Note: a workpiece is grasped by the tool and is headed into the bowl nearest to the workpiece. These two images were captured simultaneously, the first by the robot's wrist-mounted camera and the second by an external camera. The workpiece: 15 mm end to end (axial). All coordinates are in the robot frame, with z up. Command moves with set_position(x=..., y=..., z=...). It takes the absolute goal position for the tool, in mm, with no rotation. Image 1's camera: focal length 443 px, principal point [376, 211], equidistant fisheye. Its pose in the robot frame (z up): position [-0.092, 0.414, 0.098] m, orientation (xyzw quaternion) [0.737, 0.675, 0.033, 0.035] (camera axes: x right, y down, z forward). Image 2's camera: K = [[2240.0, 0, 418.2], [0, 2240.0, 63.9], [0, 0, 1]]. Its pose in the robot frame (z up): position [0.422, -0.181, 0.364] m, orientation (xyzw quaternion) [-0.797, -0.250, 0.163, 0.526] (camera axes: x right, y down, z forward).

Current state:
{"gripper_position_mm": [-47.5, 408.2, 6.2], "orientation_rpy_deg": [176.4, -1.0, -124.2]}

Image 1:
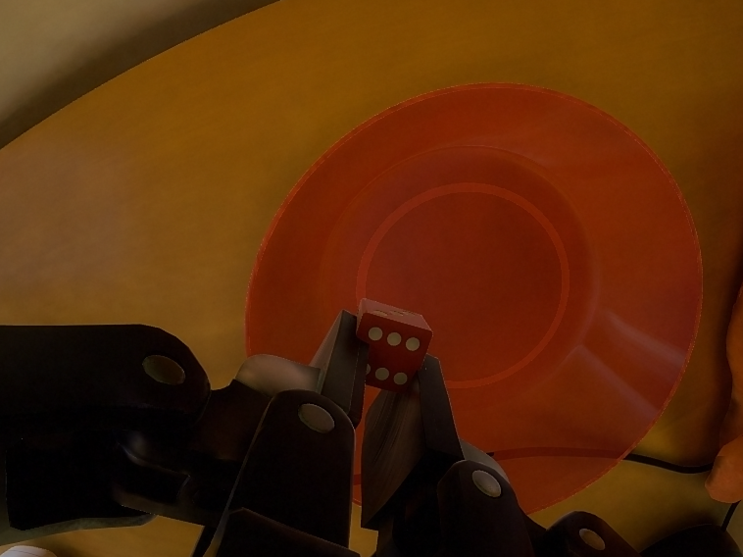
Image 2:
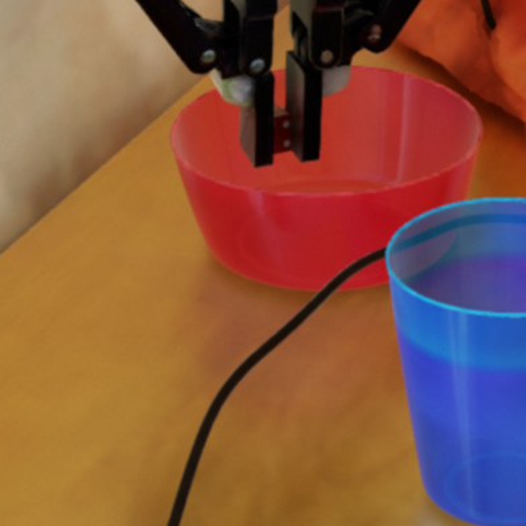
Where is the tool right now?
[-47.5, 408.2, 6.2]
